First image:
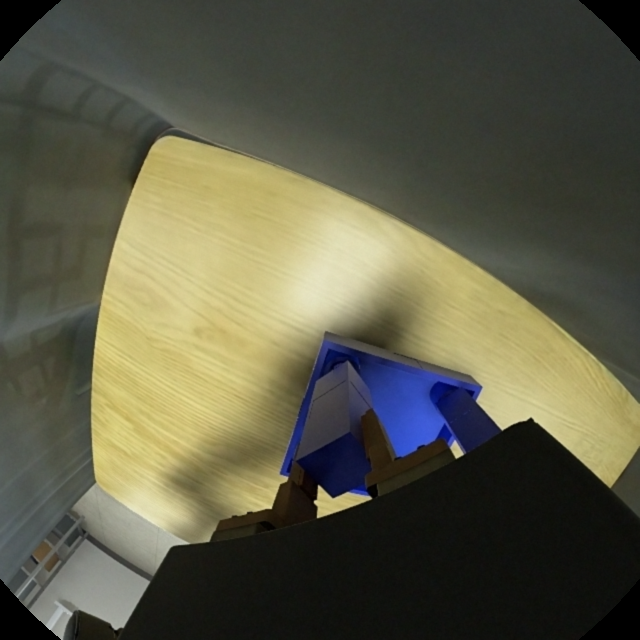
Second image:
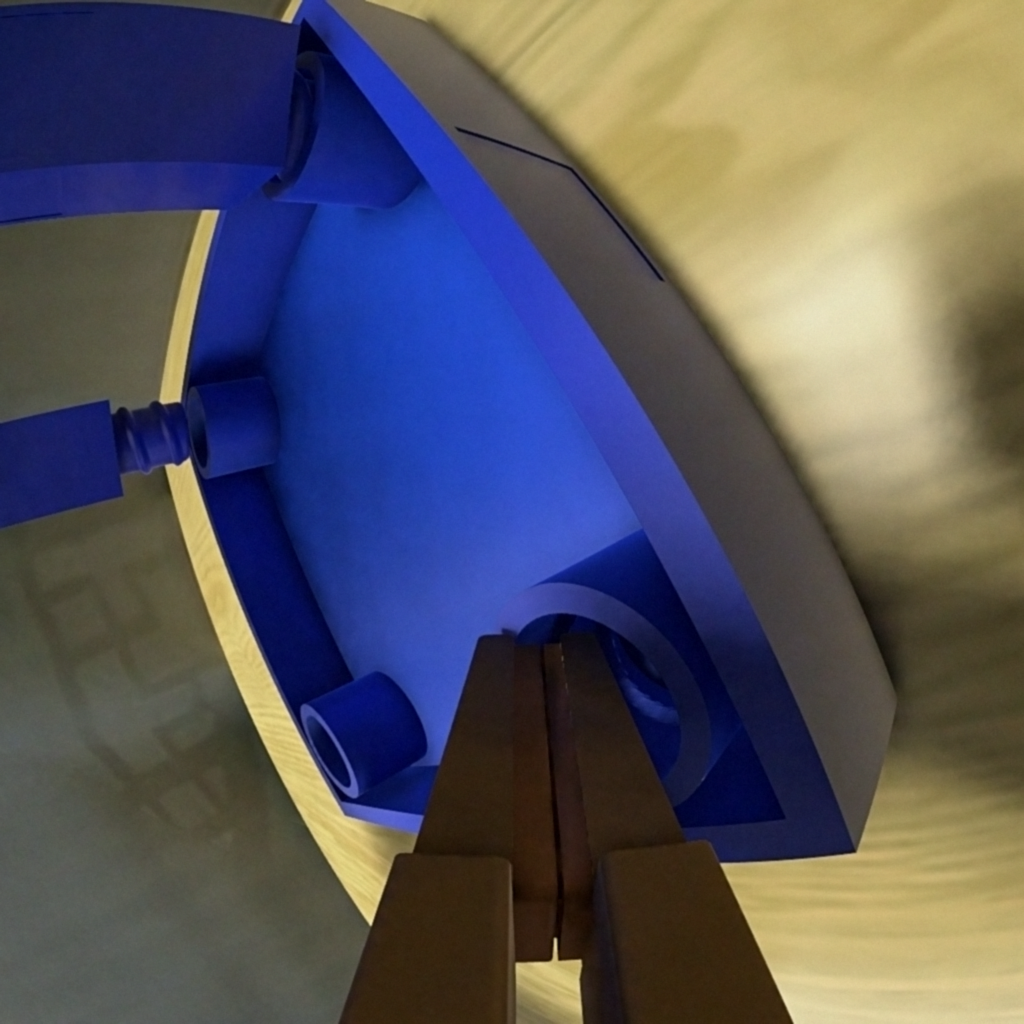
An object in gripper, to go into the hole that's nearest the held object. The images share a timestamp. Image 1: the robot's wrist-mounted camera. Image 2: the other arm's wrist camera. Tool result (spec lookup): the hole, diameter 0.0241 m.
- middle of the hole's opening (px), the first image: [342, 373]
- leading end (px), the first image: [342, 374]
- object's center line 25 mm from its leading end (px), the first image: [342, 385]
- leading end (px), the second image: [183, 431]
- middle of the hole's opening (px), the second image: [198, 433]
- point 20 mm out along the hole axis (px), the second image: [142, 444]
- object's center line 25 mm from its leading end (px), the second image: [114, 445]
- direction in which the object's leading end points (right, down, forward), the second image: [0.71, -0.22, 0.67]
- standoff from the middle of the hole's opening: 4.7 mm
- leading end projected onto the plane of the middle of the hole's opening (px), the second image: [196, 428]
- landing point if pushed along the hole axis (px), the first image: [342, 372]
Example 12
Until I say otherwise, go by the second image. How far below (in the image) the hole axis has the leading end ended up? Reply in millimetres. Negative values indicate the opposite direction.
-1.6
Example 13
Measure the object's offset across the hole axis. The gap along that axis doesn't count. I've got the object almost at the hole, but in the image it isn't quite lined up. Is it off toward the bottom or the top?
top
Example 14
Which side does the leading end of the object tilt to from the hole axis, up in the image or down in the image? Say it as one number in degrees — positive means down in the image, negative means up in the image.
1
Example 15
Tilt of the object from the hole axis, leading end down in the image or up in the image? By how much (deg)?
1° down
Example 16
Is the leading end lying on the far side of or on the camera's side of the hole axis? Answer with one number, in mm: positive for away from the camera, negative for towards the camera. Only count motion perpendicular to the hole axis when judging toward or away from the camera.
1.0
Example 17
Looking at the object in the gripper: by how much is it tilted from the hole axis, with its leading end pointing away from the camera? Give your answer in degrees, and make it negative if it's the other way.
-2
